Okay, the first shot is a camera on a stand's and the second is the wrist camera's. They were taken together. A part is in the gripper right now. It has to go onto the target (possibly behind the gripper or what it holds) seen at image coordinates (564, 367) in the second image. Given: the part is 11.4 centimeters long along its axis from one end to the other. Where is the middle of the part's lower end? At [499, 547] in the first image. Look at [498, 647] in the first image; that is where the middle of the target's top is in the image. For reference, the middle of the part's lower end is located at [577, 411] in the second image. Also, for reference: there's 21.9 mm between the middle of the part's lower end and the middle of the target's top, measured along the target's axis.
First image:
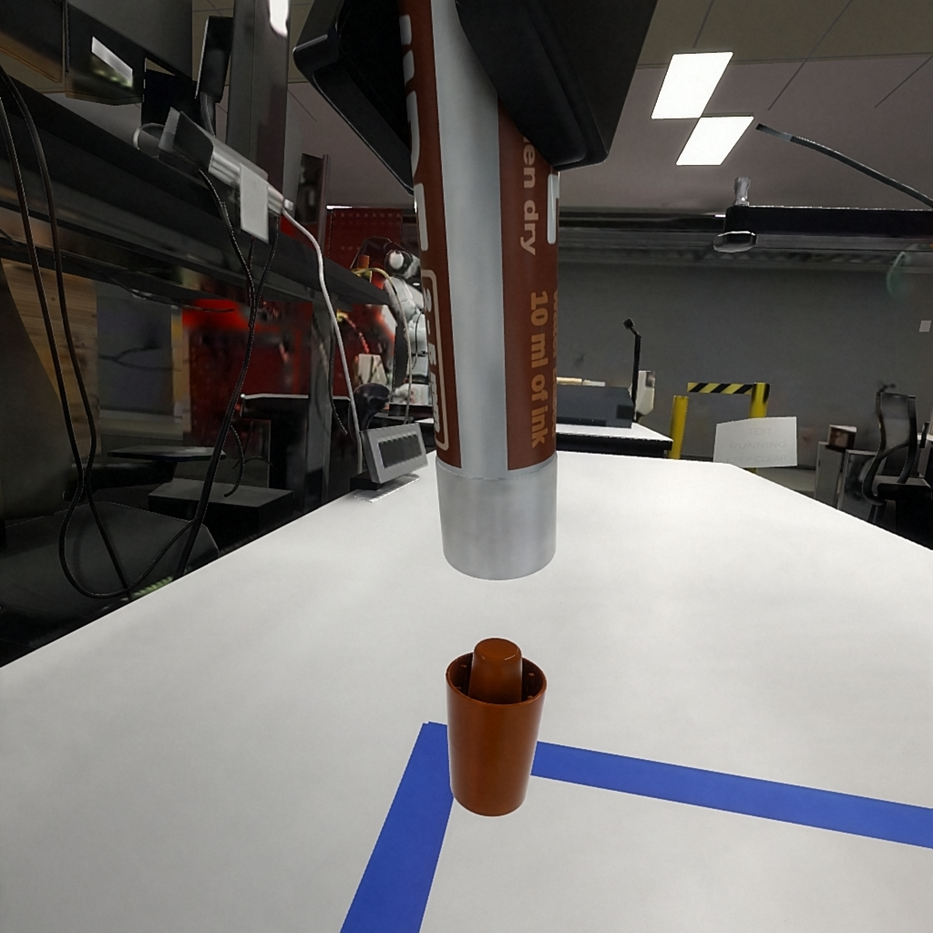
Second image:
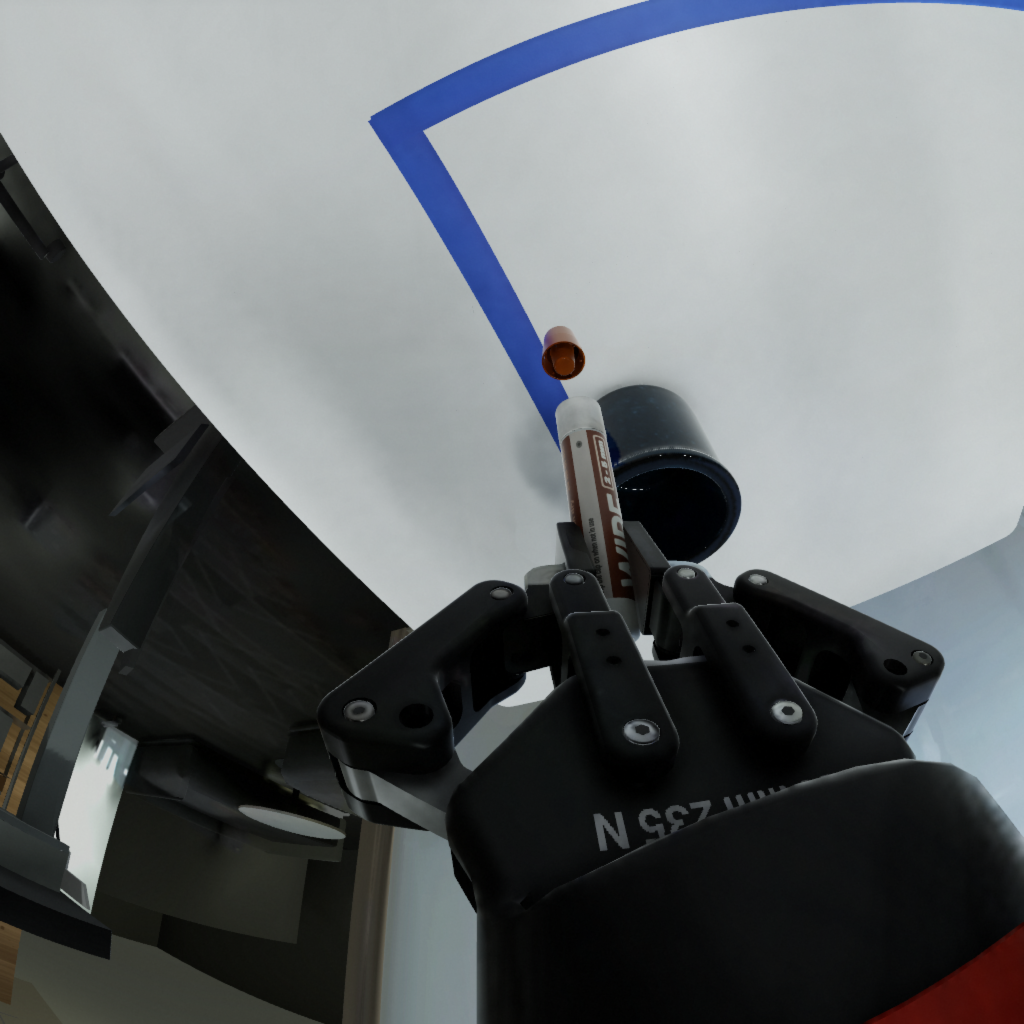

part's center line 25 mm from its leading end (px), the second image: [586, 462]
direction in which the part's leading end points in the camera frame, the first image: [0.06, 0.92, 0.40]

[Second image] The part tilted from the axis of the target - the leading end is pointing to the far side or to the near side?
near side
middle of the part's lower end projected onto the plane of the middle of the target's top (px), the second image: [573, 385]
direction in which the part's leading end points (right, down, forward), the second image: [-0.05, -0.85, 0.53]
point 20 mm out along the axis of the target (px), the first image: [505, 542]
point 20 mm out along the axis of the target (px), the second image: [568, 389]
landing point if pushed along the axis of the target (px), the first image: [490, 675]

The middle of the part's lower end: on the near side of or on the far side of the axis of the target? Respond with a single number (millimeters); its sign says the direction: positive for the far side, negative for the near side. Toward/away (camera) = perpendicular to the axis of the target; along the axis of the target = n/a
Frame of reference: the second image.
9.3

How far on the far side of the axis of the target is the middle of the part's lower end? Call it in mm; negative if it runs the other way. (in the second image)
9.3

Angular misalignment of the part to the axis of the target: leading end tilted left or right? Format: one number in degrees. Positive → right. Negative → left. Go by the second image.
0
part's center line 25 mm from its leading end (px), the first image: [493, 395]

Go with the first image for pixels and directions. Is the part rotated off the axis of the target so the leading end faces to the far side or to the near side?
far side

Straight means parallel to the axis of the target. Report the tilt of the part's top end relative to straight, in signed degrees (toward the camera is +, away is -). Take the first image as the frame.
+15°
